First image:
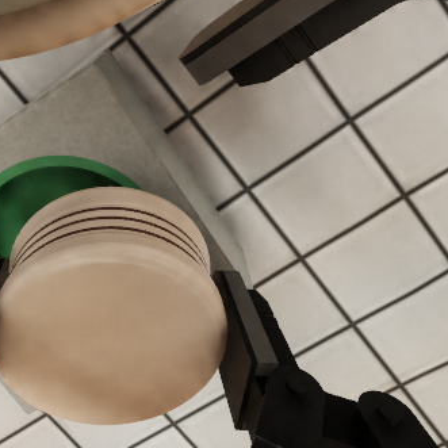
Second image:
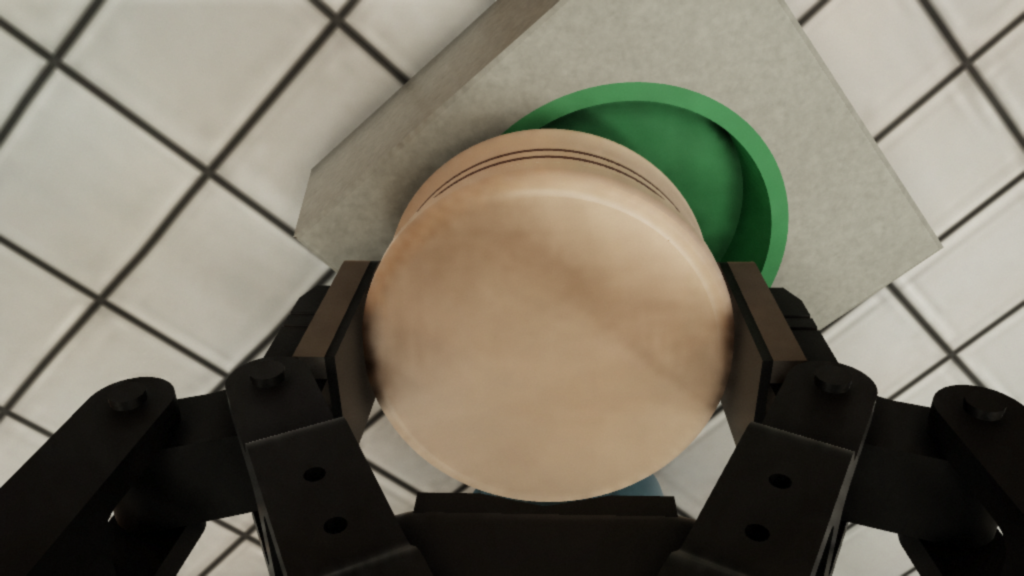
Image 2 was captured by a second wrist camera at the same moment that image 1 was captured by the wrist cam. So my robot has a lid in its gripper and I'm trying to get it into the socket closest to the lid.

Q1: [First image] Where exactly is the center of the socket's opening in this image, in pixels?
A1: (66,256)

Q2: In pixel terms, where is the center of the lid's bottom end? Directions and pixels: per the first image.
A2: (110,271)

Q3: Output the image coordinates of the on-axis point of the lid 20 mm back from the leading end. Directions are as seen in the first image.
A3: (109,319)

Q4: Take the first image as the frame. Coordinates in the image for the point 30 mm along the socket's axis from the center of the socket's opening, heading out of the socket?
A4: (43,312)

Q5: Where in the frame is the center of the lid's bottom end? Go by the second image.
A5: (547,284)

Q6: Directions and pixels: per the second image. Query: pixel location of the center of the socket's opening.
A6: (618,252)

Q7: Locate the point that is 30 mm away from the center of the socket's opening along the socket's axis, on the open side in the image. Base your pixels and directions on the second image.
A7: (651,331)

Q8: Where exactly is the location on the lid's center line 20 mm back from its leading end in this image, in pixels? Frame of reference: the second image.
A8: (546,329)

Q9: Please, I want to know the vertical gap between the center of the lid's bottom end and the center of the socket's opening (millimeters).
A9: 8

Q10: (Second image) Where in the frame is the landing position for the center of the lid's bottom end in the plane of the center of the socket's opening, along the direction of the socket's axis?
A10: (541,264)

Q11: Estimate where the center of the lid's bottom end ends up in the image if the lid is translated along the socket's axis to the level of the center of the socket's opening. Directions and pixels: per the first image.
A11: (113,257)

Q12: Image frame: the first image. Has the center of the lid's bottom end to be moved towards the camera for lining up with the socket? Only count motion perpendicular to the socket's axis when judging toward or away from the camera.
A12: no

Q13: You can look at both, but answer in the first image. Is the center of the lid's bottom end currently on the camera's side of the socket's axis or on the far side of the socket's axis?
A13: camera's side

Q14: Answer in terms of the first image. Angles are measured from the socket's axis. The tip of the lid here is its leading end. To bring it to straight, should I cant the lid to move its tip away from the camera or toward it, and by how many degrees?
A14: Tip away from the camera, 6°

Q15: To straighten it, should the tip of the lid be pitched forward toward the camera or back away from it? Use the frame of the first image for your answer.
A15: The tip should be pitched back away from the camera.

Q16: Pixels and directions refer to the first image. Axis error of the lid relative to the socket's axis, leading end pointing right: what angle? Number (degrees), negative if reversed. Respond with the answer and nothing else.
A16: -9

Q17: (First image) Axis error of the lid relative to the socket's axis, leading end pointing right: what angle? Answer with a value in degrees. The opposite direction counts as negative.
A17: -9

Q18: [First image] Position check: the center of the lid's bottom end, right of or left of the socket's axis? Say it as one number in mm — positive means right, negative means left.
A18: +16

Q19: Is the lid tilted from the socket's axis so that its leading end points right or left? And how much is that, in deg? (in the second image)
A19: 5° right

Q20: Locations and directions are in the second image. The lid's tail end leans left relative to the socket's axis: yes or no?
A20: yes
